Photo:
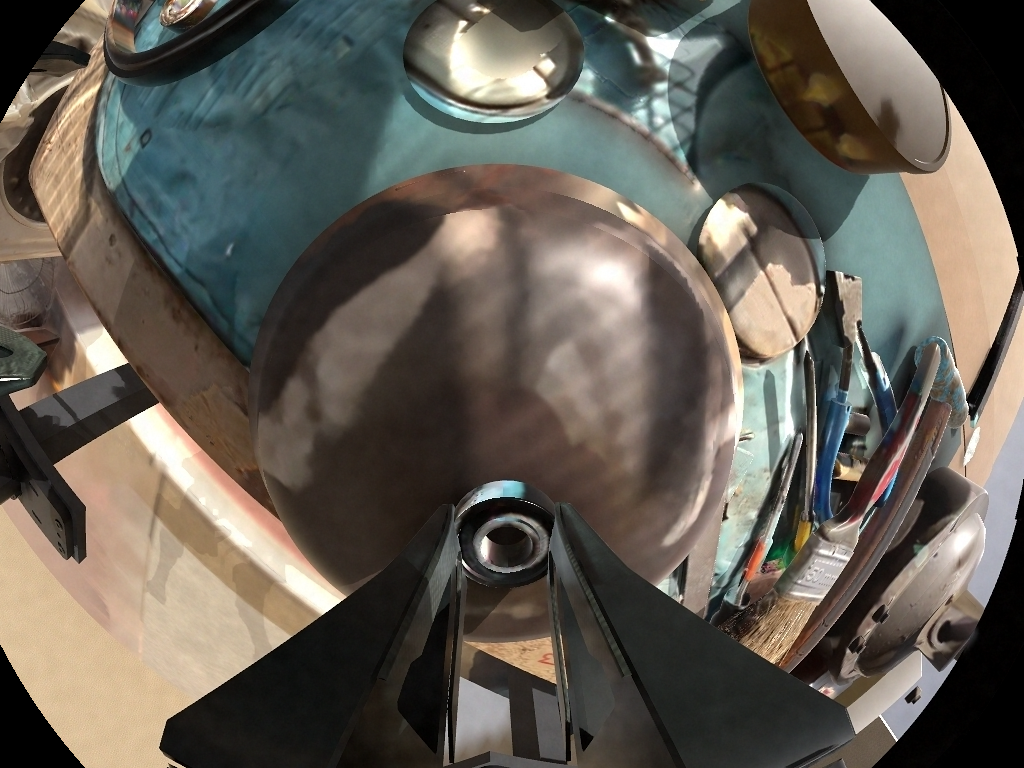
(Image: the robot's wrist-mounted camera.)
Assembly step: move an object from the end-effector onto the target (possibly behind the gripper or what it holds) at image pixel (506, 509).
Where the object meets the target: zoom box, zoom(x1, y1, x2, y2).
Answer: zoom(340, 250, 820, 730)
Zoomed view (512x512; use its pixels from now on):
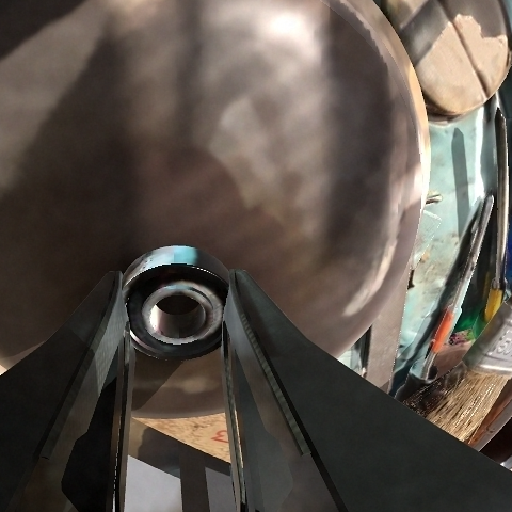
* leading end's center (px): [177, 295]
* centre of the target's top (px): [178, 276]
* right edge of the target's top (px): [323, 260]
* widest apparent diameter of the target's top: 292 px
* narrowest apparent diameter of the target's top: 245 px
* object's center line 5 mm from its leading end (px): [177, 307]
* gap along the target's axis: 6.4 mm
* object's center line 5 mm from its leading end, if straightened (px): [178, 308]
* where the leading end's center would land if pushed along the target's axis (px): [175, 280]

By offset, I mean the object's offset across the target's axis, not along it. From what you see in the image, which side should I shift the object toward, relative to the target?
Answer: The right

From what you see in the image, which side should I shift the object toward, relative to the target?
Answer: The right

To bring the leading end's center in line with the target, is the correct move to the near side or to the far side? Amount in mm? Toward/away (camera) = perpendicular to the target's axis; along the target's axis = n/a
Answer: near side, 1.2 mm

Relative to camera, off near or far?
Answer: Far

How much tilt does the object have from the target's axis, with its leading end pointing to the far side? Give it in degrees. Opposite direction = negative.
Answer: 3.6

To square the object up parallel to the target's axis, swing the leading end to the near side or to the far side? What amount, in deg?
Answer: near side, 3.6 deg
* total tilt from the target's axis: 3.7 deg
